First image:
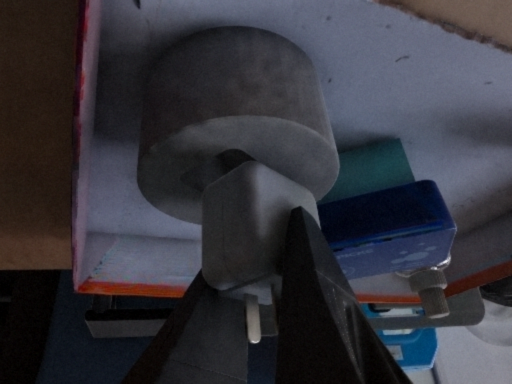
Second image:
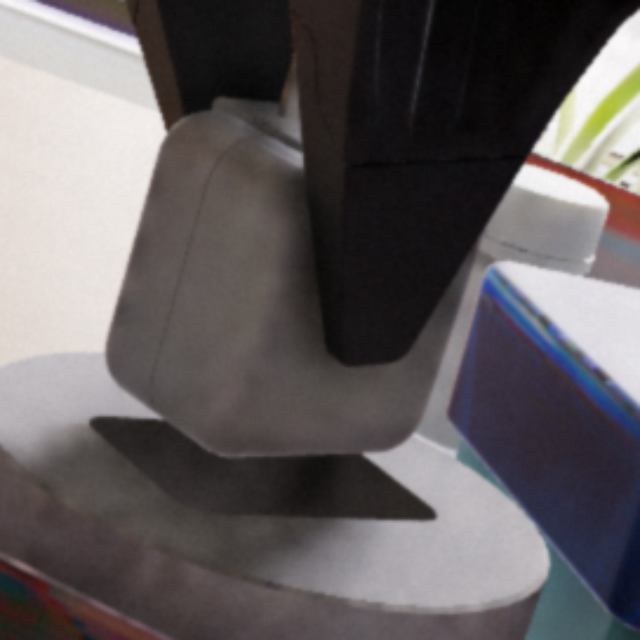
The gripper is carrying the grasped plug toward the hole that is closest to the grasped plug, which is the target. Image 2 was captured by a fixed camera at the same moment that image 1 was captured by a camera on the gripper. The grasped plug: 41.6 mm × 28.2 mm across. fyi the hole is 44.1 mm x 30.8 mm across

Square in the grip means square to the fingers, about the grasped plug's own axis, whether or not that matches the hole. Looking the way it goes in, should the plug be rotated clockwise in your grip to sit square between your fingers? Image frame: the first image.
Yes
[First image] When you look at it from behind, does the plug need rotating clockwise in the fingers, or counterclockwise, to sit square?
clockwise
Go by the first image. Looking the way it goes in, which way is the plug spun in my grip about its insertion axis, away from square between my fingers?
Counterclockwise
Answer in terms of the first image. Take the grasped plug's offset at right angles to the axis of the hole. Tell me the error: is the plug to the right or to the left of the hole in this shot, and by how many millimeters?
To the right, 8 millimeters
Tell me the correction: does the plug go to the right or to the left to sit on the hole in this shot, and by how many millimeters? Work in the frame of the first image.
To the left, 8 millimeters
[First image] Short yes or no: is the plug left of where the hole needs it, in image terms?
No
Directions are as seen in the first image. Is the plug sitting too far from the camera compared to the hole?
No
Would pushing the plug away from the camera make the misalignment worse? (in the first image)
No
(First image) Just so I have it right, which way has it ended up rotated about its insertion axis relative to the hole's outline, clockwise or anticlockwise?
Anticlockwise
